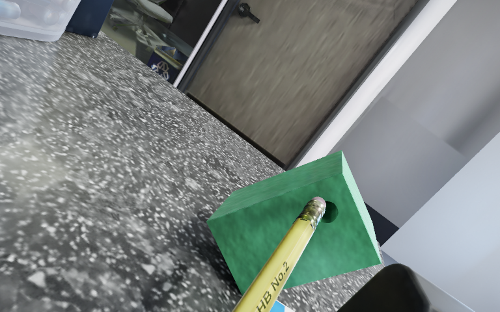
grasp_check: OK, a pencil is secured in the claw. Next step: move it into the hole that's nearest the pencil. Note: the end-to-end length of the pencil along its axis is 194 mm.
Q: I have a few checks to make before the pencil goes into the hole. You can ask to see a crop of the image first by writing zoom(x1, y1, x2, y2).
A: zoom(260, 160, 360, 260)
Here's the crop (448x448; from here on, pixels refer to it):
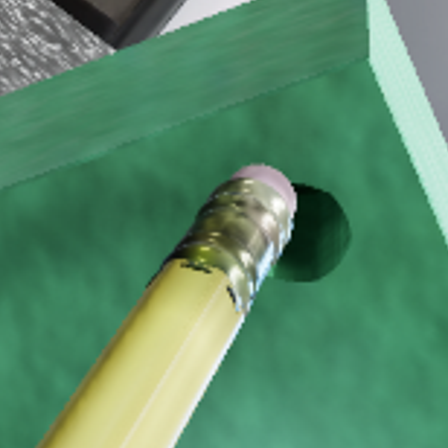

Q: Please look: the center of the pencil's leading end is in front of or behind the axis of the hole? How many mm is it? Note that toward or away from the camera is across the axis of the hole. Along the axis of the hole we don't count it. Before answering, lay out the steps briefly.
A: Leading end at (263, 194), hole at (295, 233)
Gap along the axis ≈ 4.3 mm
Pushed straight in, it lands at (266, 177)
Its miss has a component of 51.2 px toward the viewer
Scale that way ≈ 10.36 px/mm
Offset = 51.2 / 10.36 = 4.9 mm
Final answer: in front, 4.9 mm

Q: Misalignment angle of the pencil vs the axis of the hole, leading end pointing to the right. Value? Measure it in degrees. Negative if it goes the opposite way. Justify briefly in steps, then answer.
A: Leading end at (263, 194)
30 mm back along its center line: (151, 371)
If it were straight, that would be at (239, 350)
The difference has a component of 85.4 px to the left
At about 14.6 px/mm, that's 85.4 / 14.6 = 5.8 mm
Its back end leans asin(5.8 / 30) = 11° that way, so its leading end points to the right
Final answer: 11

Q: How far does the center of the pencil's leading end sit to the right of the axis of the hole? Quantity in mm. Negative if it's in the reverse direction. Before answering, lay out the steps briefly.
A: Leading end at (263, 194), hole at (295, 233)
Gap along the axis ≈ 4.3 mm
Pushed straight in, it lands at (266, 177)
Its miss has a component of 35.6 px to the left
Scale that way ≈ 11.35 px/mm
Offset = 35.6 / 11.35 = 3.1 mm
Final answer: -3.1

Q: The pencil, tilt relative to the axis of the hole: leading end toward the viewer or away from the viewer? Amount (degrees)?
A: toward, 6°

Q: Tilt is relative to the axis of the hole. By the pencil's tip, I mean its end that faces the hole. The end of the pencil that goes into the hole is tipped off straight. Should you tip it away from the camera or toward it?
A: away

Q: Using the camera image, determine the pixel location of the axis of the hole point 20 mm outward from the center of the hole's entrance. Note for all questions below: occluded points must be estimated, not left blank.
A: (286, 331)

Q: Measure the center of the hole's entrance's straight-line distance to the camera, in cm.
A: 14.1 cm

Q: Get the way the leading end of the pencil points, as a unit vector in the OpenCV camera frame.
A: [0.44, -0.30, 0.85]

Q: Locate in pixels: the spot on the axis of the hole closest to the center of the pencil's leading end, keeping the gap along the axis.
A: (293, 252)
